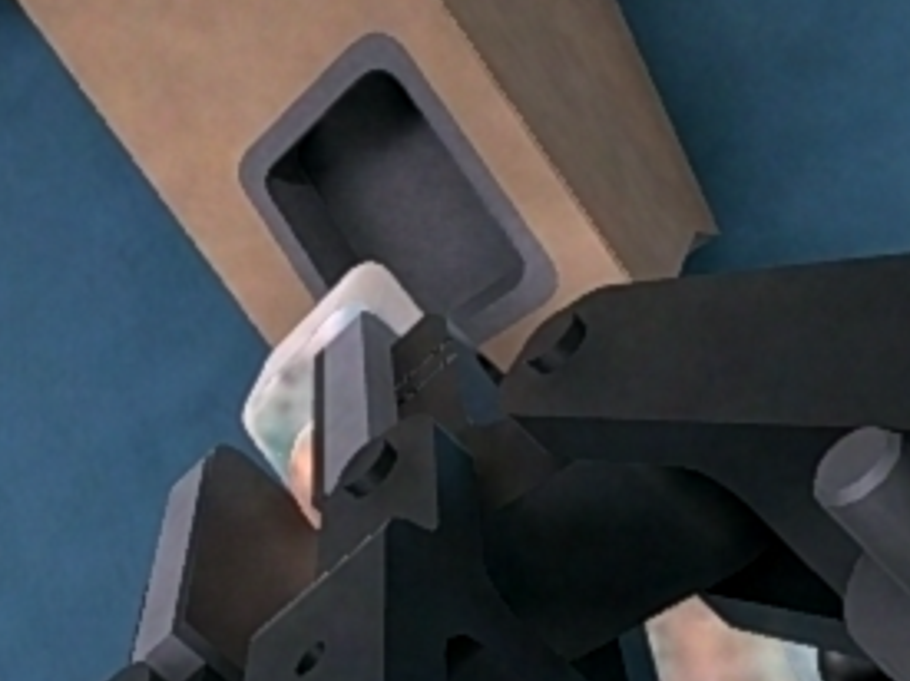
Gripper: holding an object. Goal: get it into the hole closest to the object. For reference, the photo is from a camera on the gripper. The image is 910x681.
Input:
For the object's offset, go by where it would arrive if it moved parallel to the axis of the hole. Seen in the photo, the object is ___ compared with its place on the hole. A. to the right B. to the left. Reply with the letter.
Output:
A

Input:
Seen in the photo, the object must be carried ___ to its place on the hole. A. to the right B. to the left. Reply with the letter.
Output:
B

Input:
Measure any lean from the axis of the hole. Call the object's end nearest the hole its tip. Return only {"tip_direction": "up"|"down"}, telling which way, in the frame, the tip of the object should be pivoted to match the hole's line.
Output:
{"tip_direction": "up"}

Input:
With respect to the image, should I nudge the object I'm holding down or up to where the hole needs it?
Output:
up

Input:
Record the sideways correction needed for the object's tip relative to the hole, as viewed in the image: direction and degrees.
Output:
Right, 13°

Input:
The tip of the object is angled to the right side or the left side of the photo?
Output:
It is angled to the left side.

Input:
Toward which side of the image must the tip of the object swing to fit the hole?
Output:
Right
